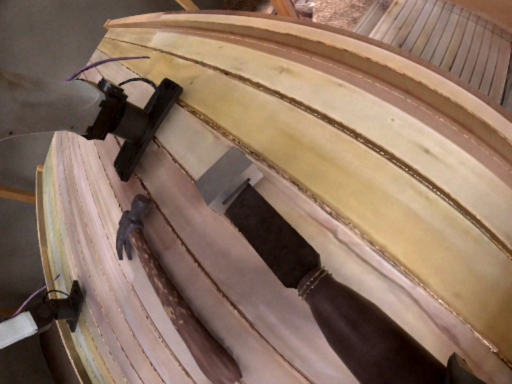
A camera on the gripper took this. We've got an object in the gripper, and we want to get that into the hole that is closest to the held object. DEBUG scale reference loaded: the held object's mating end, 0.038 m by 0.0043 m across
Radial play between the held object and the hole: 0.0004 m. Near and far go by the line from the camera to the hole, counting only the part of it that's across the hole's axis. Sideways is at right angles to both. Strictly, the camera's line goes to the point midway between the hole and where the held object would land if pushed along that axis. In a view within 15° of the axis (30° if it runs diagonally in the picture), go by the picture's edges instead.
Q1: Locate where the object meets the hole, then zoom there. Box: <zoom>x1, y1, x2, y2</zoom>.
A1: <zoom>140, 150, 320, 330</zoom>
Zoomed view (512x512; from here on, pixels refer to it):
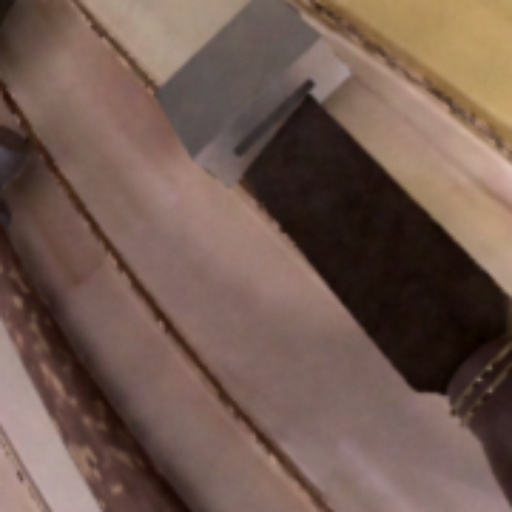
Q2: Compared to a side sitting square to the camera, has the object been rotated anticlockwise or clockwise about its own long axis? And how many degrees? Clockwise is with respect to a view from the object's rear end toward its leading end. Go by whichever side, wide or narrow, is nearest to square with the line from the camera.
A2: Anticlockwise, 13°
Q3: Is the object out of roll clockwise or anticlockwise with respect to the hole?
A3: Anticlockwise
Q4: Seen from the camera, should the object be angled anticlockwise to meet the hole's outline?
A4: No
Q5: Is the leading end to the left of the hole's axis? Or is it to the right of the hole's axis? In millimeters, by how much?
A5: Left, 3.4 mm
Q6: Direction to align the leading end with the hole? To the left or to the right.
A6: Right
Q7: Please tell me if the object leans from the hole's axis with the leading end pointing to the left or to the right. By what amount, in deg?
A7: Left, 1°
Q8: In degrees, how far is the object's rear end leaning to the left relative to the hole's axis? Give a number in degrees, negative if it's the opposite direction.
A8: -1
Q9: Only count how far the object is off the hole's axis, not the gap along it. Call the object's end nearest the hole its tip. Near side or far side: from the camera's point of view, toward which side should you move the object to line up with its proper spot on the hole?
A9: Near side
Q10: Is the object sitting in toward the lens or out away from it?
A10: out
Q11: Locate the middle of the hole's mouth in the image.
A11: (274, 117)
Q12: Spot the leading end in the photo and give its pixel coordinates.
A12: (275, 134)
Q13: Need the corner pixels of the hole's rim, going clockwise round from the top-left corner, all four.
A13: (230, 151), (310, 76), (317, 84), (238, 158)
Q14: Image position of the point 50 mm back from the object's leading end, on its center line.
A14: (348, 216)
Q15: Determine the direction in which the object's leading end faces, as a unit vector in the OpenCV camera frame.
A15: [-0.49, -0.47, 0.73]
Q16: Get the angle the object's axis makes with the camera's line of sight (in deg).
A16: 41°
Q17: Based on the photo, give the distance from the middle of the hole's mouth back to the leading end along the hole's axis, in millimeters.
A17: 4.1 mm
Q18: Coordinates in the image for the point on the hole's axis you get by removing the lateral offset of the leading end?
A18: (279, 123)
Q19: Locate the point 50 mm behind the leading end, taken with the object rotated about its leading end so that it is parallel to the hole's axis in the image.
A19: (345, 219)
